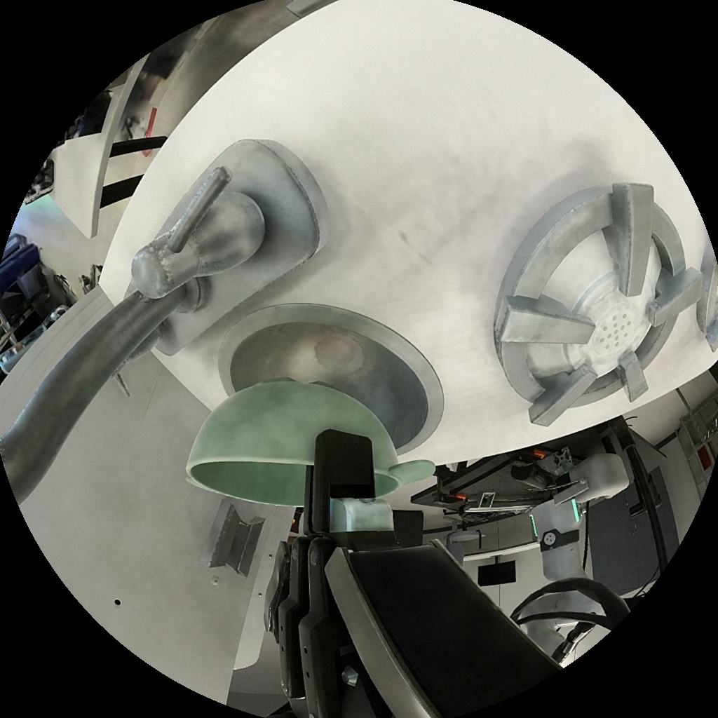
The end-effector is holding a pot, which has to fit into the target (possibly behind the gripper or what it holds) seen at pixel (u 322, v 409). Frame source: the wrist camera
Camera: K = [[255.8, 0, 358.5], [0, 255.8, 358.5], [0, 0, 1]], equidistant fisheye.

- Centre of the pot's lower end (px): [297, 409]
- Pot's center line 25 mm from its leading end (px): [295, 444]
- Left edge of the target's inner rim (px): [229, 373]
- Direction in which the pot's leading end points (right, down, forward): [-0.07, -0.75, 0.65]
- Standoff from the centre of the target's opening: 11 mm
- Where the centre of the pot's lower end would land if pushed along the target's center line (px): [302, 397]

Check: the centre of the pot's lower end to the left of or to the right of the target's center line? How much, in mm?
16 mm left

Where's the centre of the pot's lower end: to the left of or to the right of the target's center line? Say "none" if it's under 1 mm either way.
Left

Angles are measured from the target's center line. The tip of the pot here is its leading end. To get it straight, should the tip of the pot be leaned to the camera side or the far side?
Lean it 3° to the far side.

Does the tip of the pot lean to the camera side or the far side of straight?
It leans to the camera side, by 3°.

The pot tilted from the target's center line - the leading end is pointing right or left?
Left

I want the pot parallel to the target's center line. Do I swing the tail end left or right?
Left

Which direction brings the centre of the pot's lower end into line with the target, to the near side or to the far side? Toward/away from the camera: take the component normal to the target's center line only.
Far side
